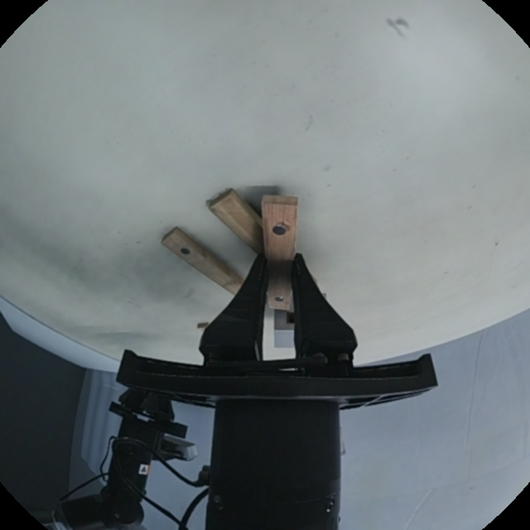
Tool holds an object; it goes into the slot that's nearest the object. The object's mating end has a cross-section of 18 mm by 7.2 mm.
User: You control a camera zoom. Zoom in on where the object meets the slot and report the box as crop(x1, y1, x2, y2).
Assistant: crop(240, 240, 350, 350)
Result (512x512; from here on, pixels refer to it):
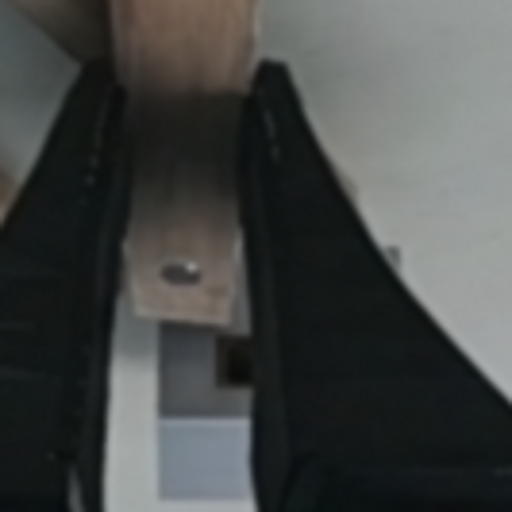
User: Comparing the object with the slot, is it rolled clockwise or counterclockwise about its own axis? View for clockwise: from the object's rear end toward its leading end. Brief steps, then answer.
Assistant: Across its leading end, its midline runs from (134, 298) to (231, 308)
Matched to the slot, that would run from (134, 303) to (231, 303)
So it's rolled about 7° clockwise
Answer: clockwise
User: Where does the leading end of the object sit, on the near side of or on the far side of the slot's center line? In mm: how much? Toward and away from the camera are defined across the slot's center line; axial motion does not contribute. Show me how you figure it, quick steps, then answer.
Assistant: Leading end at (183, 303), slot at (280, 361)
Gap along the axis ≈ 6.7 mm
Pushed straight in, it lands at (182, 319)
Its miss has a component of 31.2 px to the far side
Scale that way ≈ 4.82 px/mm
Offset = 31.2 / 4.82 = 6.5 mm
Answer: 6.5 mm to the far side
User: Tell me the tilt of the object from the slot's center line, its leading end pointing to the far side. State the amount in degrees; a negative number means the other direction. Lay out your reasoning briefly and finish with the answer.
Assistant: Leading end at (183, 303)
50 mm back along its center line: (182, 141)
If it were straight, that would be at (185, 143)
The difference has a component of 1.1 px to the far side
At about 5.62 px/mm, that's 1.1 / 5.62 = 0.2 mm
Its rear end leans asin(0.2 / 50) = 0° that way
Answer: 0
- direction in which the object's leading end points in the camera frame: [0.05, 0.61, 0.79]
